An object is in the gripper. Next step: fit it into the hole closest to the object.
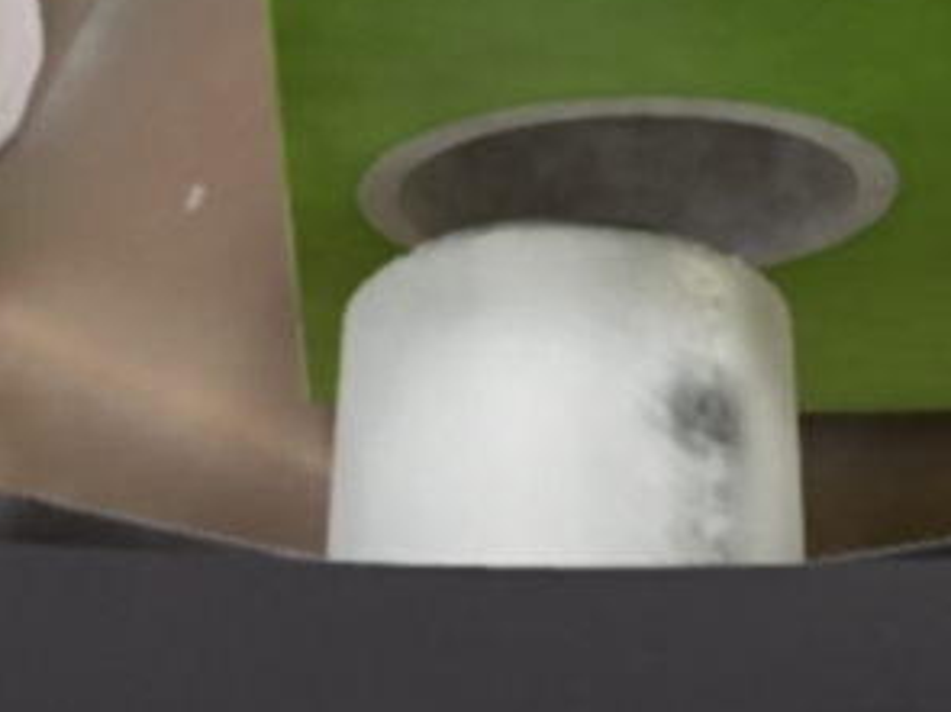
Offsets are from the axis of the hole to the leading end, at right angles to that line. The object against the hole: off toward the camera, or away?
away

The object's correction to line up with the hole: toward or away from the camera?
Toward

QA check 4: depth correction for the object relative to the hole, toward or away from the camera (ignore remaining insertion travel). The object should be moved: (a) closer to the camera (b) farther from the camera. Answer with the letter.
a

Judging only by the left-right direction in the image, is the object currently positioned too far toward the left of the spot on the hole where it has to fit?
Yes

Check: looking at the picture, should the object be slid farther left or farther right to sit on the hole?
Farther right

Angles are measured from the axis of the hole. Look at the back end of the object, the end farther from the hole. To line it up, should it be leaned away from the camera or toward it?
Away

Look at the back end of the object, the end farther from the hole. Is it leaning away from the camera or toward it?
Toward it
